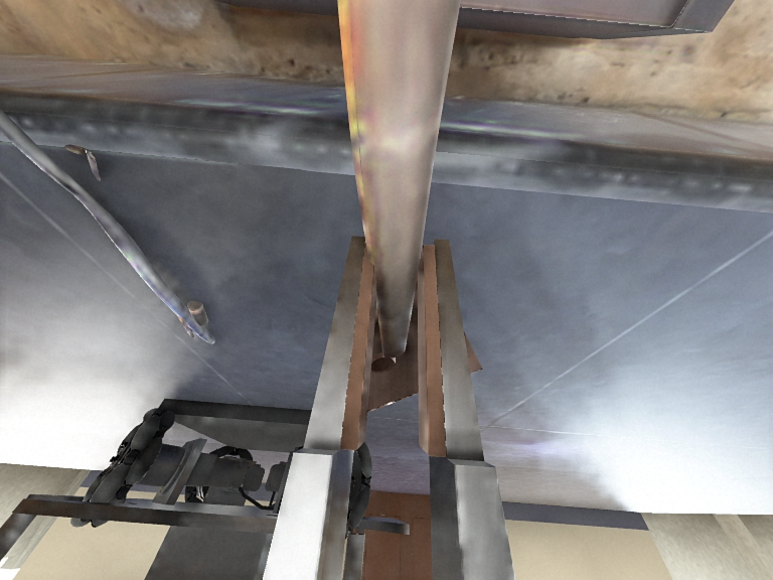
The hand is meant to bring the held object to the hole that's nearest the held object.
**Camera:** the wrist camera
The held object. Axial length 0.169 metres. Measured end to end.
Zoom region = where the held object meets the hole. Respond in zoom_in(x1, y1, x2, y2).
zoom_in(350, 290, 460, 400)
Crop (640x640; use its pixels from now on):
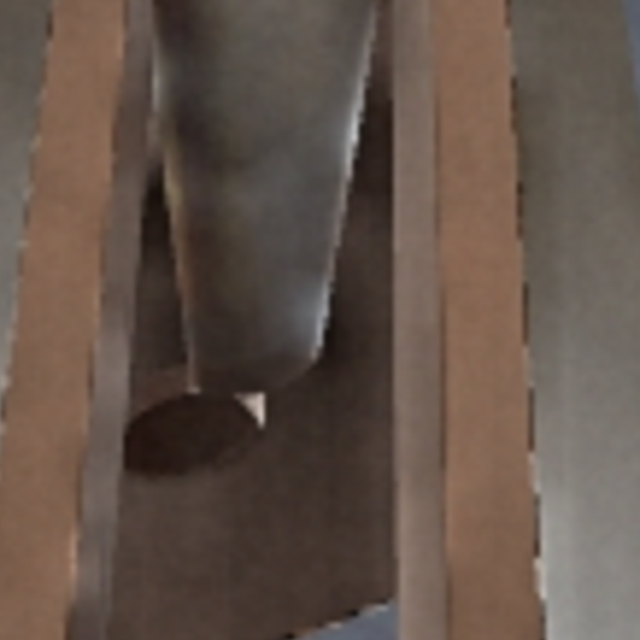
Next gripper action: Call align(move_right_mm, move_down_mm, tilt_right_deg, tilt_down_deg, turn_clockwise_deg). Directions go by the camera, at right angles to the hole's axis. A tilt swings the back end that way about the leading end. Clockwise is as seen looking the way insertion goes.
align(-5.7, 4.0, 1, 11, 0)
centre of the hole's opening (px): (184, 419)
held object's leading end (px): (254, 368)
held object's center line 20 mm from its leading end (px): (260, 251)
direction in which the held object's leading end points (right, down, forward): [0.00, 0.63, 0.78]
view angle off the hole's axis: 10°
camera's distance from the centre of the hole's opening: 11.3 cm
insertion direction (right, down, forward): [-0.01, 0.46, 0.89]
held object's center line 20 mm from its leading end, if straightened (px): (265, 305)
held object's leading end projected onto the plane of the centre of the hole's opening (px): (254, 368)
